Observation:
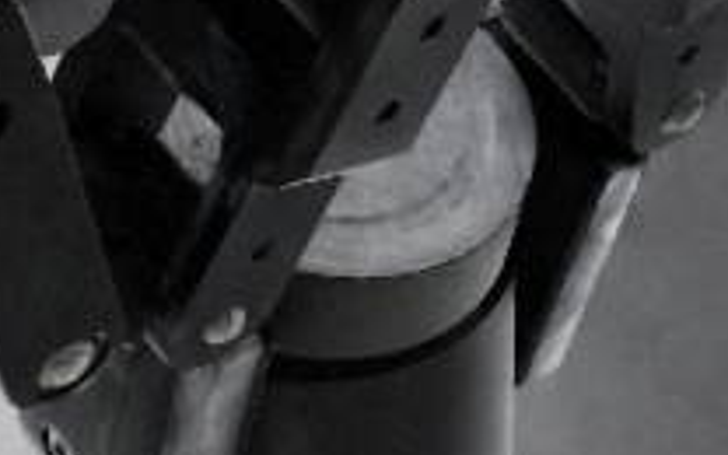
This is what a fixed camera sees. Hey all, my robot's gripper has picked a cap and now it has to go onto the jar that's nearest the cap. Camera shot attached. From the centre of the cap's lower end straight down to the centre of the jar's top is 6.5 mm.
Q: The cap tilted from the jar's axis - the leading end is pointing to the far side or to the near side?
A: Far side
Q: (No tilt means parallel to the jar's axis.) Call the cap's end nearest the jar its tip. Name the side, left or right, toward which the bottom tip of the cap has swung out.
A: left
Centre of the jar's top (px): [310, 246]
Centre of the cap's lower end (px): [305, 195]
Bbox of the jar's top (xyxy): [108, 123, 513, 381]
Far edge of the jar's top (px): [306, 120]
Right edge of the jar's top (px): [517, 238]
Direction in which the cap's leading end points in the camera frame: [-0.16, 0.63, 0.76]
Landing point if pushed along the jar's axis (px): [307, 247]
